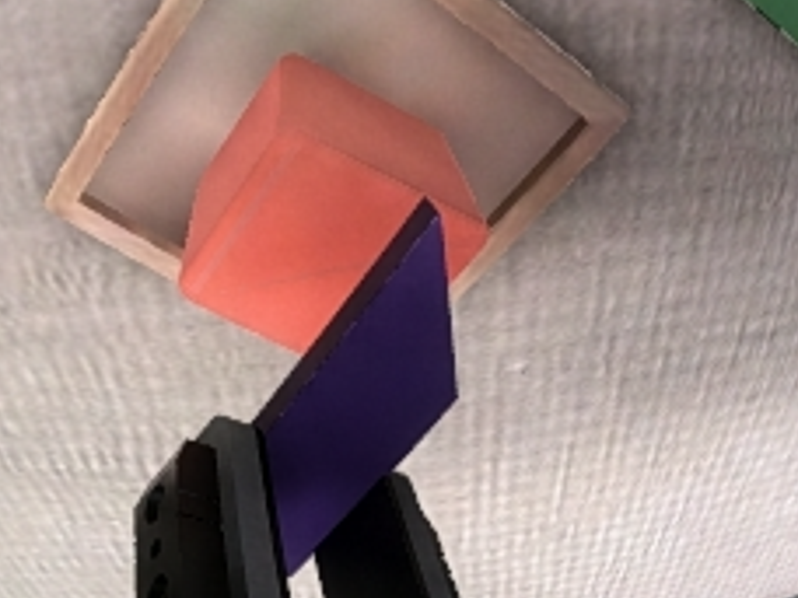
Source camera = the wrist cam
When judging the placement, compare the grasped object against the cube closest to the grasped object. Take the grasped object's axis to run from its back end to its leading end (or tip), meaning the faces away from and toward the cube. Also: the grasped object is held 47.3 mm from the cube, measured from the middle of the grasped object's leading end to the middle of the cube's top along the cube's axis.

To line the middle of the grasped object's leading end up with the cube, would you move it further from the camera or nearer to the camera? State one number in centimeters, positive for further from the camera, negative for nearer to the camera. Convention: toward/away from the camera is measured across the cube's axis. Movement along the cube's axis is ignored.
0.58
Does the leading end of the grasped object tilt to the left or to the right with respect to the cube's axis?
left
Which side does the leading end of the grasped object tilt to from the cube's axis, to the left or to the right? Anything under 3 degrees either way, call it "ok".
left
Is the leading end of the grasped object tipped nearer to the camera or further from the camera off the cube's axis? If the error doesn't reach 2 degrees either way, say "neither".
further
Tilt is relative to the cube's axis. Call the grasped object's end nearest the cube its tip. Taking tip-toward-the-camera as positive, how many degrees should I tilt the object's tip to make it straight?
3 degrees
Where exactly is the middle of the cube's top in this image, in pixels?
(331, 270)
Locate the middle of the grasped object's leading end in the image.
(343, 409)
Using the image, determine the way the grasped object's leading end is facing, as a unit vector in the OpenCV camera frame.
[-0.23, -0.41, 0.88]
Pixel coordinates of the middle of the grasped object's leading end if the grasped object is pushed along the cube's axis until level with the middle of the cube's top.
(332, 248)
